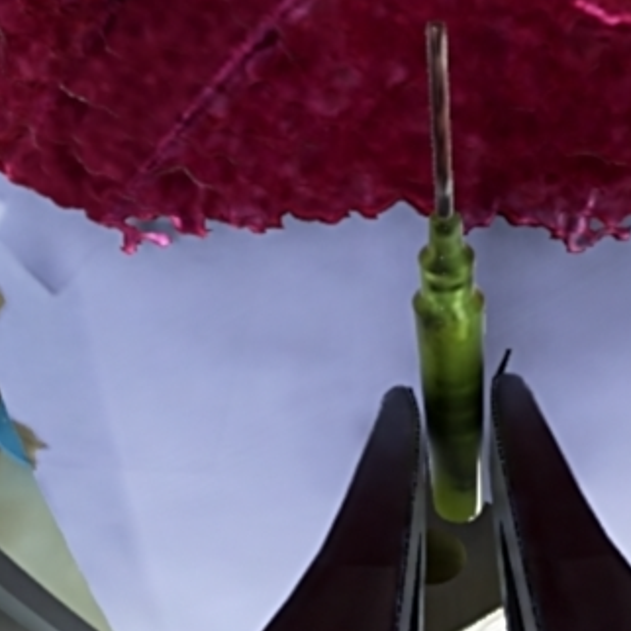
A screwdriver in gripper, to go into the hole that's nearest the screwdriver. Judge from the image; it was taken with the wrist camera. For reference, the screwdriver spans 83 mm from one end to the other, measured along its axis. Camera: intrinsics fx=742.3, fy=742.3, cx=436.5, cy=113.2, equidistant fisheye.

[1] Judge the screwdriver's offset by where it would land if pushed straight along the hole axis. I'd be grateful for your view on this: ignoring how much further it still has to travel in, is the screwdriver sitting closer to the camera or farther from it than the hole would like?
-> farther

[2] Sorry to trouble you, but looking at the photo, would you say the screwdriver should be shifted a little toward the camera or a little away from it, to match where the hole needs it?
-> toward

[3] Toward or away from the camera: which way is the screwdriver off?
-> Away from the camera

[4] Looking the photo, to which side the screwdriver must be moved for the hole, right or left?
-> Left

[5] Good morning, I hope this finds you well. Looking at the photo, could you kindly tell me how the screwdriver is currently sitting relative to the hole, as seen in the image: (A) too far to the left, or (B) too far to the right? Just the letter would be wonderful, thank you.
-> B

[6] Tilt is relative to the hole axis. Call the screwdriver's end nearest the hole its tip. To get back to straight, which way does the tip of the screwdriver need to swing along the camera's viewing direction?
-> Away from the camera

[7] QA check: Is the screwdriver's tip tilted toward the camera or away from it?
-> The tip is tilted 3° toward the camera.
